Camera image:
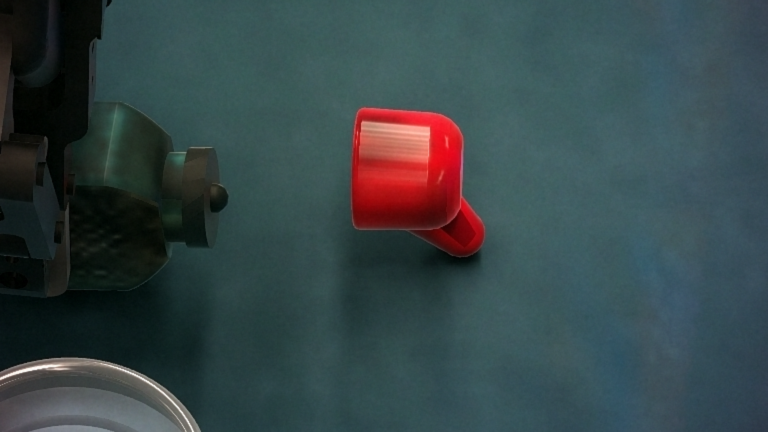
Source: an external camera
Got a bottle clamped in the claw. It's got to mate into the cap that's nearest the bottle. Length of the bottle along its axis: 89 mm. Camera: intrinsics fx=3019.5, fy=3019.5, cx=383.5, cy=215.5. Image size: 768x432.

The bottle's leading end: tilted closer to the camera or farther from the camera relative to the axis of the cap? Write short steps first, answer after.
Leading end at (228, 198)
30 mm back along its center line: (100, 196)
If it were straight, that would be at (99, 193)
The difference has a component of 0.9 px farther from the camera
At about 0.66 px/mm, that's 0.9 / 0.66 = 1.4 mm
Its tail end leans asin(1.4 / 30) = 3° that way, so its leading end points closer to the camera
Answer: Closer
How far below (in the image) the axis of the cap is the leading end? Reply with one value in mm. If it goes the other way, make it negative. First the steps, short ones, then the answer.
Leading end at (228, 198), cap at (355, 168)
Gap along the axis ≈ 27.7 mm
Pushed straight in, it lands at (349, 203)
Its miss has a component of 34.9 px down in the image
Scale that way ≈ 4.32 px/mm
Offset = 34.9 / 4.32 = 8.1 mm
Answer: 8.1
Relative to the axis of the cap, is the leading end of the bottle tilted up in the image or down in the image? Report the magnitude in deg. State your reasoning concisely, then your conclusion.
Leading end at (228, 198)
30 mm back along its center line: (100, 196)
If it were straight, that would be at (99, 193)
The difference has a component of 3.1 px down in the image
At about 4.34 px/mm, that's 3.1 / 4.34 = 0.7 mm
Its tail end leans asin(0.7 / 30) = 1° that way, so its leading end points up in the image
Answer: 1° up
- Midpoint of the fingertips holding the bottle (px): (32, 203)
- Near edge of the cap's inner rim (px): (351, 168)
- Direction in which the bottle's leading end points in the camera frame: [0.99, 0.02, -0.10]
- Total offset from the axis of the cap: 18.3 mm
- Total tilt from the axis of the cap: 3°
